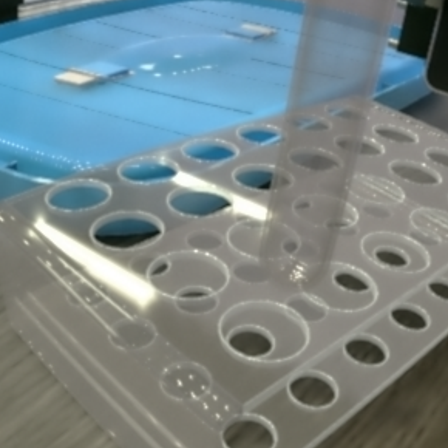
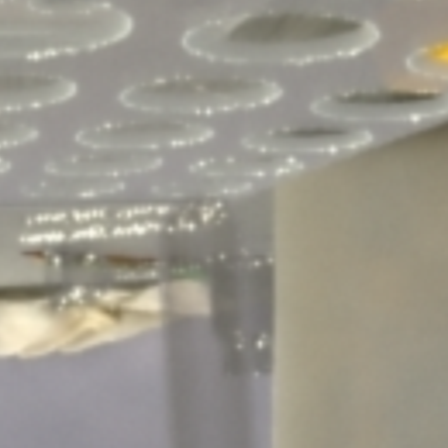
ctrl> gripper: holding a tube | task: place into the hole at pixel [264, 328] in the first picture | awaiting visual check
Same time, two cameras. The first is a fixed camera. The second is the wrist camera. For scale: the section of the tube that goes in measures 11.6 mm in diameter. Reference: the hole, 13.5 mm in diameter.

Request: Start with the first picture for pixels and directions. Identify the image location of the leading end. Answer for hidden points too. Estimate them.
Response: [288, 286]

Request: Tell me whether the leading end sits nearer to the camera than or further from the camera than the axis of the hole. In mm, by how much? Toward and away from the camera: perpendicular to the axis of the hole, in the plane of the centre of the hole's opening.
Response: further, 9 mm

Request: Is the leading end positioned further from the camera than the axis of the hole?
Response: yes

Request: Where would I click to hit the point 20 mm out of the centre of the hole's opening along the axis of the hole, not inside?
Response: [280, 219]

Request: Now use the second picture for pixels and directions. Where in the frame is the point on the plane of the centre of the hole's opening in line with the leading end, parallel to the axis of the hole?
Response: [197, 179]

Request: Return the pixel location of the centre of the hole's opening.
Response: [201, 189]

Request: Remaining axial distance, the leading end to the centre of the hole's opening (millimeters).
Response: 2 mm

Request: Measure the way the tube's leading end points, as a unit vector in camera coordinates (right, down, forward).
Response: [-0.05, -1.00, -0.05]

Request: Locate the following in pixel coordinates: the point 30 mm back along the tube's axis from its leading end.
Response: [210, 417]

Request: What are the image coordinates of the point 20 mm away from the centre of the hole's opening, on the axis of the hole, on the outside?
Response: [206, 327]

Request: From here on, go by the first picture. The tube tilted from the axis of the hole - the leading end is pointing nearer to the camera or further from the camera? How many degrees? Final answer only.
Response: nearer, 5 deg

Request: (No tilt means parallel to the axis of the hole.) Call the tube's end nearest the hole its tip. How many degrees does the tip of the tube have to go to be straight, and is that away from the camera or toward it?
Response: 5°, away from the camera

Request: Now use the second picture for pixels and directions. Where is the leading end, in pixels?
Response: [198, 195]

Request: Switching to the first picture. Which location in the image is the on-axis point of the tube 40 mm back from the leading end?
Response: [341, 47]

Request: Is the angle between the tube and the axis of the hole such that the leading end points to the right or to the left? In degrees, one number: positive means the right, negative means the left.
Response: -3

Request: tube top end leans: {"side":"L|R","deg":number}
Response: {"side":"R","deg":3}

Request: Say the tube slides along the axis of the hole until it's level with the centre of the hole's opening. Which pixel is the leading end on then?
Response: [286, 297]

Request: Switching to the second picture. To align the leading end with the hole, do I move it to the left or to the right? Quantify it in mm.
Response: 0 mm
